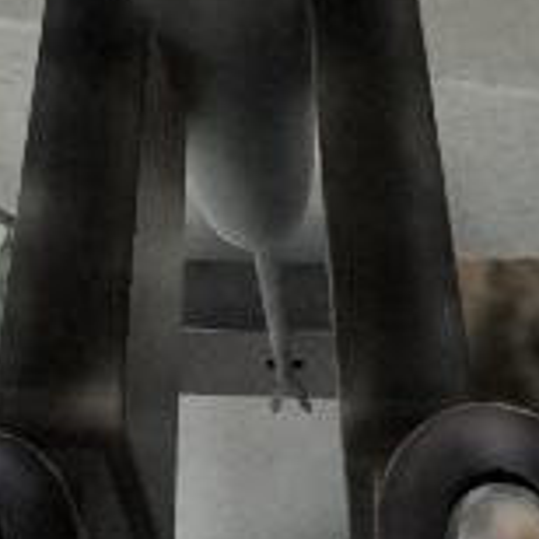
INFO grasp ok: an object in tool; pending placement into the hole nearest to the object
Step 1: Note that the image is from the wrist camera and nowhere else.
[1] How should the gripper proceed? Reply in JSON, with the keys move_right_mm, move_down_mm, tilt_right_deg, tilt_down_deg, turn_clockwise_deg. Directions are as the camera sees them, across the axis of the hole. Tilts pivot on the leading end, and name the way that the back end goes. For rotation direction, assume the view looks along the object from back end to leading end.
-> {"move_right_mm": -1.2, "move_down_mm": -6.6, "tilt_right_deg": 1, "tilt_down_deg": 10, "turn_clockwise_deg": 2}
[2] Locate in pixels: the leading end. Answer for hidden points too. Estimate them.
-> (291, 410)
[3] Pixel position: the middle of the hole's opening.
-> (284, 365)
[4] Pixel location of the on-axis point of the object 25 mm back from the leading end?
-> (288, 389)
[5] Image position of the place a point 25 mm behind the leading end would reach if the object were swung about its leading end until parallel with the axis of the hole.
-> (291, 419)
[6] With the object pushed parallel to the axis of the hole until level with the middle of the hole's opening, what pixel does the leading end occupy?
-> (292, 405)
